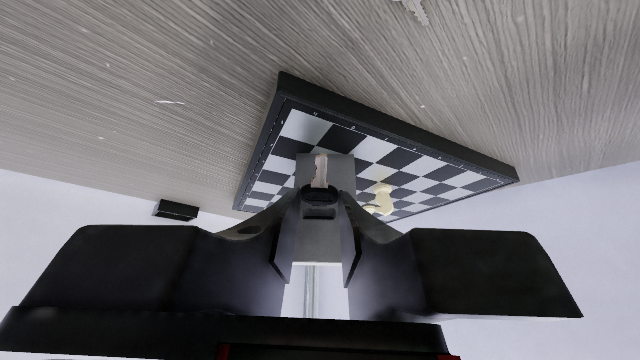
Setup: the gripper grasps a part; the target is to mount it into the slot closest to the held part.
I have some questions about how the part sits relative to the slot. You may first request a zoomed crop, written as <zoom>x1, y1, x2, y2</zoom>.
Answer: <zoom>250, 140, 370, 260</zoom>
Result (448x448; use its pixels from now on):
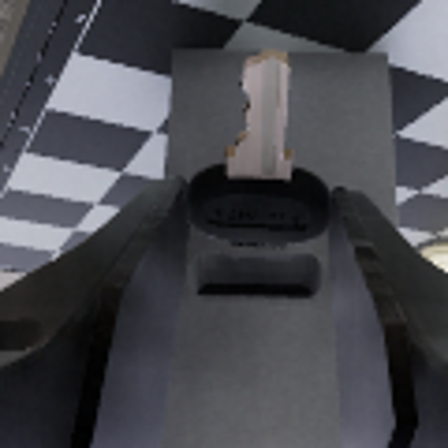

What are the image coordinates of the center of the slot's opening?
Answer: (254, 274)

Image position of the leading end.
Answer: (257, 234)

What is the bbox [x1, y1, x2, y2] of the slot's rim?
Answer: [186, 251, 322, 297]

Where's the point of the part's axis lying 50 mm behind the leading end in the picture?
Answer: (260, 108)

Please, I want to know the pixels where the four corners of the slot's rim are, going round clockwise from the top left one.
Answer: (188, 251), (321, 254), (322, 297), (186, 295)

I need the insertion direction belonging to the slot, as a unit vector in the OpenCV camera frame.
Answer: [-0.01, 0.43, 0.90]

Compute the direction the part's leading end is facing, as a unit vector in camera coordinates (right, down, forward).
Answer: [-0.01, 0.46, 0.89]

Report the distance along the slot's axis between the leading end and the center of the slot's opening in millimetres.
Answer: Can't tell exactly at this size: probably 26 to 46 mm. A closer look would settle it.

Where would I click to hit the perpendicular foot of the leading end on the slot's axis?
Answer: (255, 225)

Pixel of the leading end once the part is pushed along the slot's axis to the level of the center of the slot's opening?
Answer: (256, 282)

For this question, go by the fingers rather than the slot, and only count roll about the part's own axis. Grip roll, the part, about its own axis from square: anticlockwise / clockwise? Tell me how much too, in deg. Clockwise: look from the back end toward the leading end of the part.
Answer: Clockwise, 2°

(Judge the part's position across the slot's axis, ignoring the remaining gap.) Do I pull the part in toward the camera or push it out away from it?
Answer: Push it out away from the camera, 2 mm.

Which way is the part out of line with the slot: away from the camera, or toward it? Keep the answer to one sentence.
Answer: It is out of line toward the camera.

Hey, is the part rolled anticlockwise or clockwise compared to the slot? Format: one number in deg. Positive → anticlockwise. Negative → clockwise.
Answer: -2
